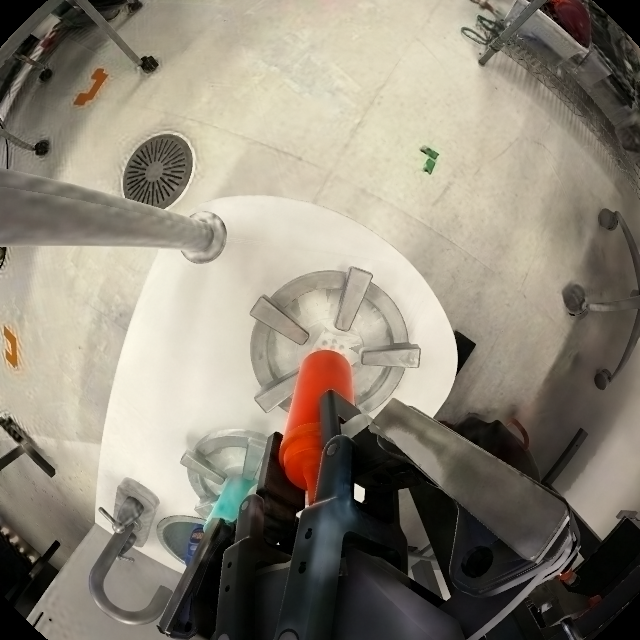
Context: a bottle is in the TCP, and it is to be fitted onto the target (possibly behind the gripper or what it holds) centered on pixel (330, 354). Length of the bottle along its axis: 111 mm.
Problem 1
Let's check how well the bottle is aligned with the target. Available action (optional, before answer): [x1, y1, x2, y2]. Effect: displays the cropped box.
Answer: [240, 310, 420, 490]
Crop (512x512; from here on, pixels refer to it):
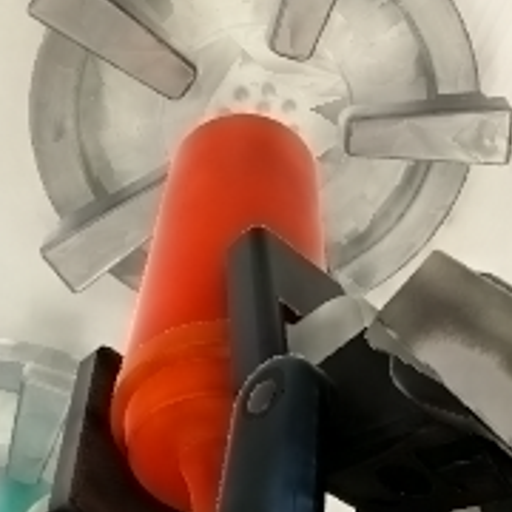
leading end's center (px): (243, 179)
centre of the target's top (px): (257, 125)
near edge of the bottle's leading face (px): (235, 111)
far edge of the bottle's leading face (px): (250, 242)
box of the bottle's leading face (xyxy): [170, 111, 317, 241]
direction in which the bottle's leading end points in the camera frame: [0.03, -0.29, 0.96]
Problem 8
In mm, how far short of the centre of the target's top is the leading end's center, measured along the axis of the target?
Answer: Unclear at this size: roughly 18 to 43 mm. A closer look would settle it.
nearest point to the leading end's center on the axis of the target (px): (263, 169)
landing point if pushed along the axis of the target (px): (240, 133)
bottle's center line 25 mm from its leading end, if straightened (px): (246, 221)
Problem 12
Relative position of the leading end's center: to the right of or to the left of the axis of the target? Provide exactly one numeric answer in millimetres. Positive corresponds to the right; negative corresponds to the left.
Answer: -5.1
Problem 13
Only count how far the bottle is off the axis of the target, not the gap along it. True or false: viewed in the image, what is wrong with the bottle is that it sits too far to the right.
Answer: False
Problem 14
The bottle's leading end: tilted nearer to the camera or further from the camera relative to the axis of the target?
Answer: nearer
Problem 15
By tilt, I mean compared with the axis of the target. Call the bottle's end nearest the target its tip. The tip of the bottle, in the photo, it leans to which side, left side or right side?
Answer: right
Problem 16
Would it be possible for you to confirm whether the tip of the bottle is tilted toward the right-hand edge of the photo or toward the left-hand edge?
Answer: It is tilted toward the right-hand edge.
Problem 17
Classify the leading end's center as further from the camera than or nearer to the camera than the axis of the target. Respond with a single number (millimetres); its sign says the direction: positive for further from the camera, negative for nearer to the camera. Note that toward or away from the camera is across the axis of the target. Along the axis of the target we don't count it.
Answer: 1.9
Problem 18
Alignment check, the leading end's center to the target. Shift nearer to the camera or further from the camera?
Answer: nearer
